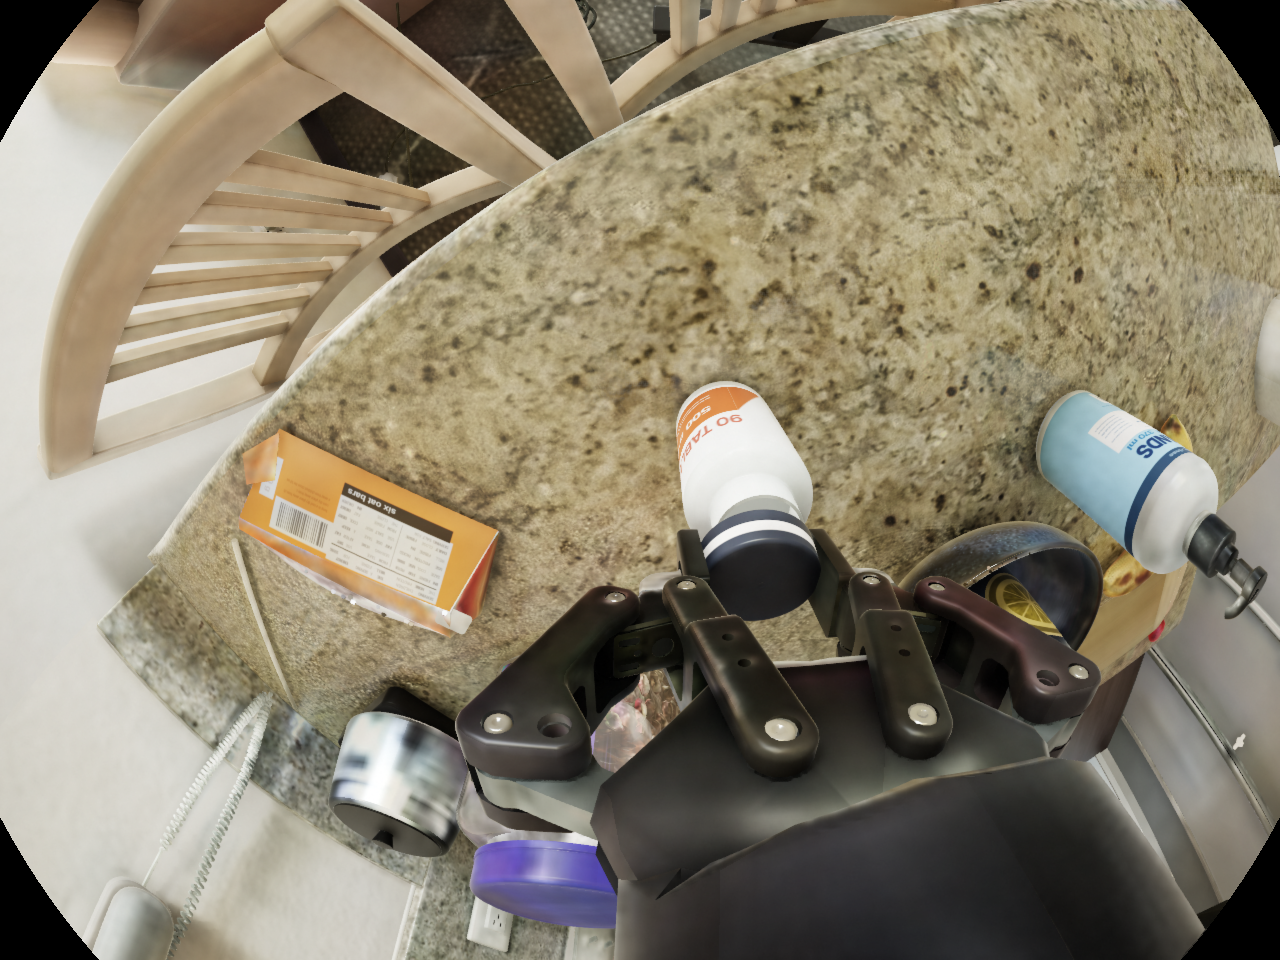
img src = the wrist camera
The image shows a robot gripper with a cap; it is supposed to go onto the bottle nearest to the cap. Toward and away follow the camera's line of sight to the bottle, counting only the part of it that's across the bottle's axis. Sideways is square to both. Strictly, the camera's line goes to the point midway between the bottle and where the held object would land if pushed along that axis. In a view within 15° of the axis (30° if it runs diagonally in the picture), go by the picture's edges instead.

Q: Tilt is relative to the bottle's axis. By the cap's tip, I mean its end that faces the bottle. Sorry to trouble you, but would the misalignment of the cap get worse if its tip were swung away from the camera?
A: No
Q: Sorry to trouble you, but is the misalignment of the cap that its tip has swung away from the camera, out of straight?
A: No
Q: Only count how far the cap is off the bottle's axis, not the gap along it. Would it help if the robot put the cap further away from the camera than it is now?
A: No
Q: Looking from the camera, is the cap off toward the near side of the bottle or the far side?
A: Far side
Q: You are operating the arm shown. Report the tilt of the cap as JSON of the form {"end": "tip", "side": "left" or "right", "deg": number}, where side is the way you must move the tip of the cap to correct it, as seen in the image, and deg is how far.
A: {"end": "tip", "side": "left", "deg": 3.5}
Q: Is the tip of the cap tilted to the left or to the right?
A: The tip is tilted to the right.
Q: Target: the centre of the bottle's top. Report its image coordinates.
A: (760, 535)
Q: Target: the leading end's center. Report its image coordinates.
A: (755, 553)
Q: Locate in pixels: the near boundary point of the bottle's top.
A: (748, 497)
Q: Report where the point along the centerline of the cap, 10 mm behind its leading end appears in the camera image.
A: (759, 575)
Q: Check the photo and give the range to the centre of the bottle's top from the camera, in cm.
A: 17.1 cm
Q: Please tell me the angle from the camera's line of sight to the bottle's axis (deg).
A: 35.4
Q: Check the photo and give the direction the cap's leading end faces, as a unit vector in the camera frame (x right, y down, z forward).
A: [0.03, -0.60, 0.80]
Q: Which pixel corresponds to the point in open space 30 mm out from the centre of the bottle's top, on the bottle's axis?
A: (777, 592)
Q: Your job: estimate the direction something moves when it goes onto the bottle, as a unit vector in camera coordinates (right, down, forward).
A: [0.03, -0.46, 0.89]
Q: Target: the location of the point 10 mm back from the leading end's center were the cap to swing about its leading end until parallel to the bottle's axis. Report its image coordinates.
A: (760, 571)
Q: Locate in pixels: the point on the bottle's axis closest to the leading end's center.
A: (762, 542)
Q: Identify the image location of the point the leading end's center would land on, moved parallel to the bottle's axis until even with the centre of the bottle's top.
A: (753, 546)
